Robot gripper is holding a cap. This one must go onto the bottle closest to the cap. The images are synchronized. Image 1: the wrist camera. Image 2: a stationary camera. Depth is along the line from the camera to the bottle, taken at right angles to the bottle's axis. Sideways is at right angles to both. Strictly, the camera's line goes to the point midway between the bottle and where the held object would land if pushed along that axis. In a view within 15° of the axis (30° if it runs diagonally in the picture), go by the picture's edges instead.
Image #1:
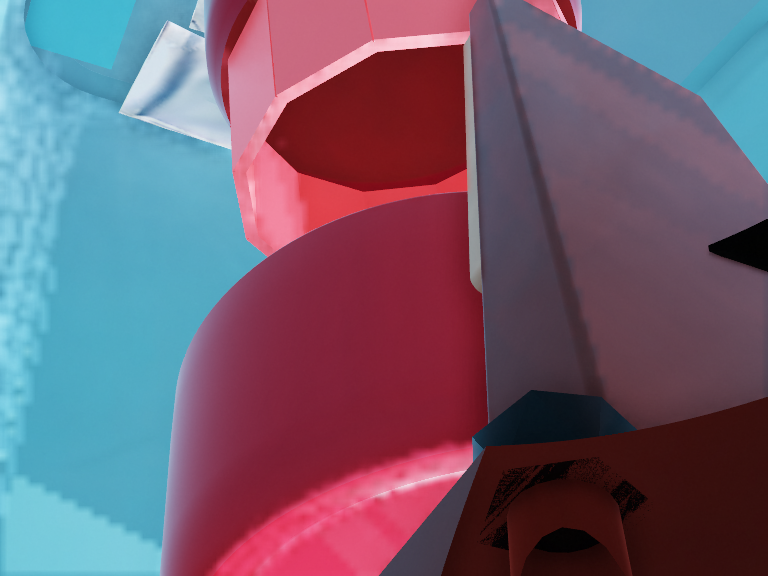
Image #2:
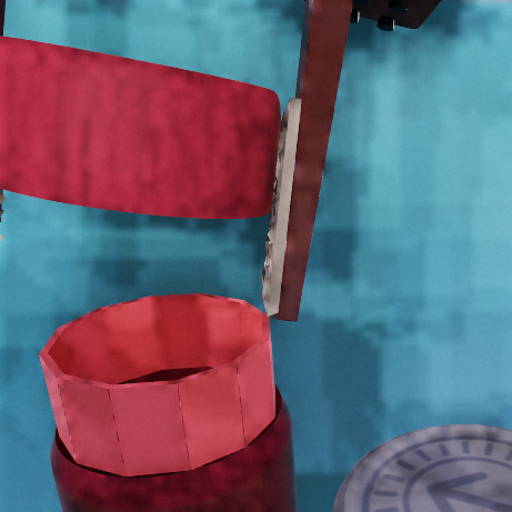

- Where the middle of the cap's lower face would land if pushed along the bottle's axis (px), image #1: (401, 188)
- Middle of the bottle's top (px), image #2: (161, 333)
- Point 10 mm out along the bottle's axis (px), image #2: (154, 287)
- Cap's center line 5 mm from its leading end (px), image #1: (453, 449)
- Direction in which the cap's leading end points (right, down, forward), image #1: [-0.10, -0.65, 0.75]
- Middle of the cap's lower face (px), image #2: (136, 192)
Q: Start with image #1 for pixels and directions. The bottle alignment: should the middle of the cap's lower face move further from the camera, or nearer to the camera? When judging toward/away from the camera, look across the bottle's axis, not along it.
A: Further
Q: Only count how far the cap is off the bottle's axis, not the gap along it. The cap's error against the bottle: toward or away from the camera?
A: Toward
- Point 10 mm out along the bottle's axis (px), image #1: (440, 257)
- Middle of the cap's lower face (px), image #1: (444, 407)
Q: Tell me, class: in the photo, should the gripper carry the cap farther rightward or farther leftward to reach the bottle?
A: It should carry it farther rightward.
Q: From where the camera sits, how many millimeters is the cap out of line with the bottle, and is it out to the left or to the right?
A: 2.6 mm, to the left
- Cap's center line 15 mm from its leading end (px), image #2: (141, 107)
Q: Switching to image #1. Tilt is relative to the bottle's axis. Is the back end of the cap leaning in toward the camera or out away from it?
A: toward
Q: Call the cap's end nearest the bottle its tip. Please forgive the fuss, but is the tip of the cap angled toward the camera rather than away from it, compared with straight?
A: No
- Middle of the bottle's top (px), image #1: (424, 187)
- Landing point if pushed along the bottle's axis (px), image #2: (158, 328)
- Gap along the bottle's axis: 27.9 mm
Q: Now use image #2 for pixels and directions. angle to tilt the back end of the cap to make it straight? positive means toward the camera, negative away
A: +5.4°
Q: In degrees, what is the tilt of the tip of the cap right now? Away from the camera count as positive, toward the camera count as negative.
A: -5.4°
